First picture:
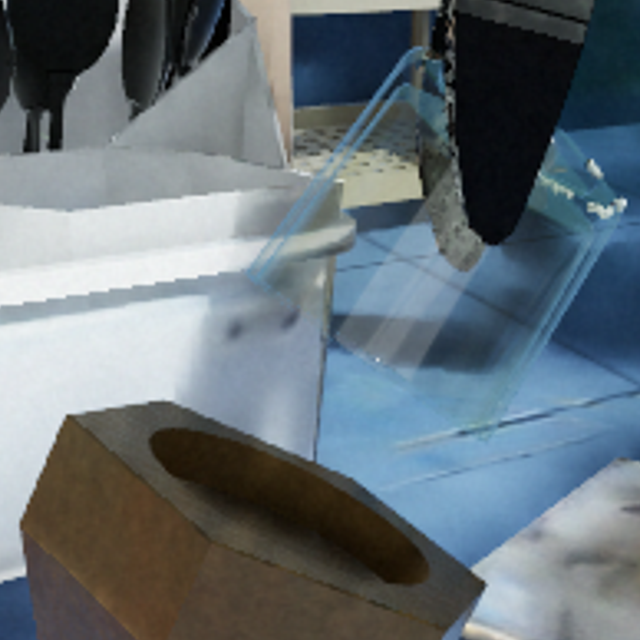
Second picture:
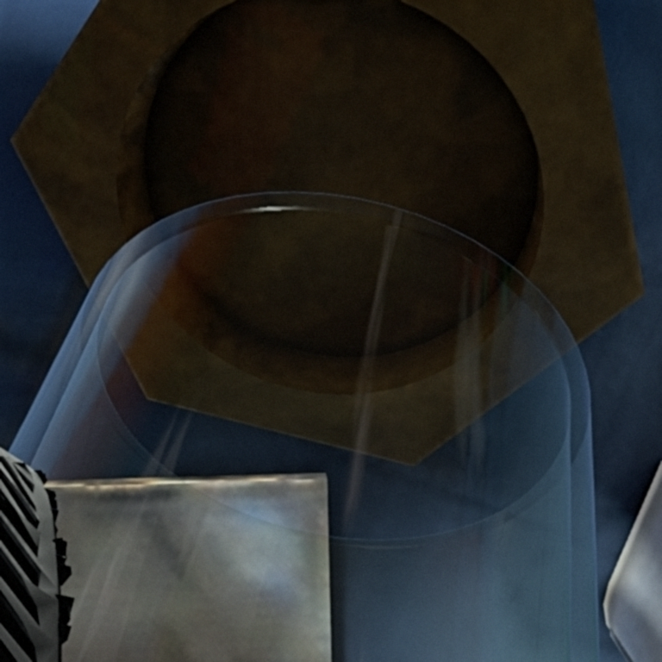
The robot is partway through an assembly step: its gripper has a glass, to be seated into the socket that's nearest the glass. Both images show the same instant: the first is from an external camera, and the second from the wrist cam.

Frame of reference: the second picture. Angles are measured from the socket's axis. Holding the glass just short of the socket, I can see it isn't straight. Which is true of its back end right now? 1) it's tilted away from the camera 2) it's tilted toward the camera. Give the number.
1
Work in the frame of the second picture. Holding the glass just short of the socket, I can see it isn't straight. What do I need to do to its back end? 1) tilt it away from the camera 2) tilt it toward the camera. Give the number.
2
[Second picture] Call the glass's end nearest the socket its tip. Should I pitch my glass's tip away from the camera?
Yes.
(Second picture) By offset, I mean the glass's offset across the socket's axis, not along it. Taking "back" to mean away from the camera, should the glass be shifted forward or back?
forward
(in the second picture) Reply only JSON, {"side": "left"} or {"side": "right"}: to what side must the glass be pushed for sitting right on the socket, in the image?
{"side": "left"}
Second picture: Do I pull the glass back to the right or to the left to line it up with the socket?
left
